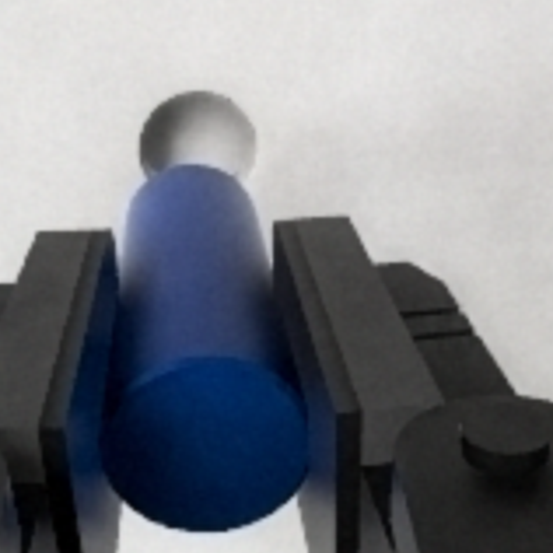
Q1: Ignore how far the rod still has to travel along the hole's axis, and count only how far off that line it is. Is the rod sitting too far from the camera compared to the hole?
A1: Yes

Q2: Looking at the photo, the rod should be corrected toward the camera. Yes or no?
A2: Yes

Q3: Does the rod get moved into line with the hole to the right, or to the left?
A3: right

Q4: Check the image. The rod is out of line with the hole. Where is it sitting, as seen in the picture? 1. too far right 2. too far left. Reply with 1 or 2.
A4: 2
